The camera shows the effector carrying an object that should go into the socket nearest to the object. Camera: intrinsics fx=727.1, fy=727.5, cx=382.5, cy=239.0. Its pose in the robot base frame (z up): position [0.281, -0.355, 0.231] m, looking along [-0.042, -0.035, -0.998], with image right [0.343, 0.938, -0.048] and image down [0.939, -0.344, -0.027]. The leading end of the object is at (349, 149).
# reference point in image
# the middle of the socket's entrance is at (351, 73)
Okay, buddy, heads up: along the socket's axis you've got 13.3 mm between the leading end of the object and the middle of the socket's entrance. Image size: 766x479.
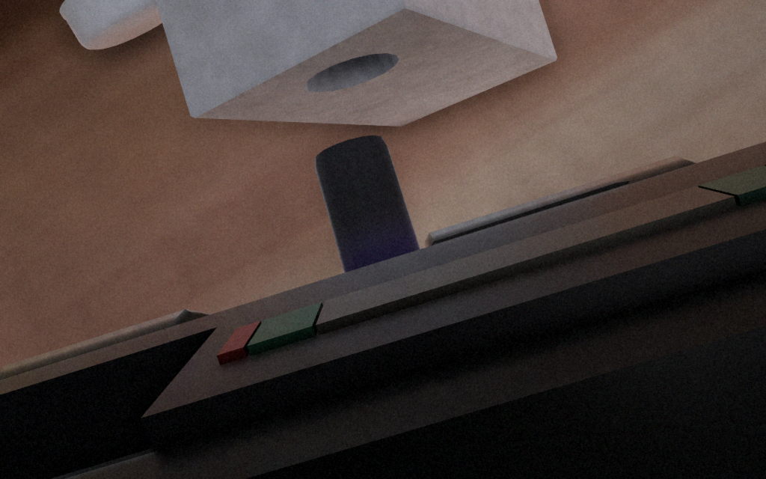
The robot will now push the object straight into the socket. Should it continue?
No. Swing the object's back end 5° to the far side, pivoting on its leading end. Move the object 0.0047 m right. Then slide it straight in.

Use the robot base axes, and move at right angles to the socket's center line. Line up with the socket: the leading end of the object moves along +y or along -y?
+y

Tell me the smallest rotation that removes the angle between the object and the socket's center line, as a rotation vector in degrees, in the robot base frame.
[0, 5, 0]

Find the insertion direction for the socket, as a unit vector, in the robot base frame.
[-1.00, 0.05, 0.00]

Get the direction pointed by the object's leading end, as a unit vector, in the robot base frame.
[-1.00, 0.04, -0.08]

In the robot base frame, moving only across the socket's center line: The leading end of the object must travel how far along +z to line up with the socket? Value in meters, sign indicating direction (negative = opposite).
-0.0003

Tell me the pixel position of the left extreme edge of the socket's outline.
(304, 88)

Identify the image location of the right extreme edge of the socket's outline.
(399, 58)

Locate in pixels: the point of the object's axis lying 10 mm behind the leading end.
(365, 200)

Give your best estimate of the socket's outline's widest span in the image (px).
98

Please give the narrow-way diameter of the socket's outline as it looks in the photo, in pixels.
26

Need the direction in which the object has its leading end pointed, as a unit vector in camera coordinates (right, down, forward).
[-0.30, -0.95, 0.12]

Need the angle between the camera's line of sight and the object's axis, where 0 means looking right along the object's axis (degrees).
75

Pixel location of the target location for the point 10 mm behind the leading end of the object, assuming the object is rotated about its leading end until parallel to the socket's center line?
(365, 201)

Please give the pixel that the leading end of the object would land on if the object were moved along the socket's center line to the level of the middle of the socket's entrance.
(327, 81)
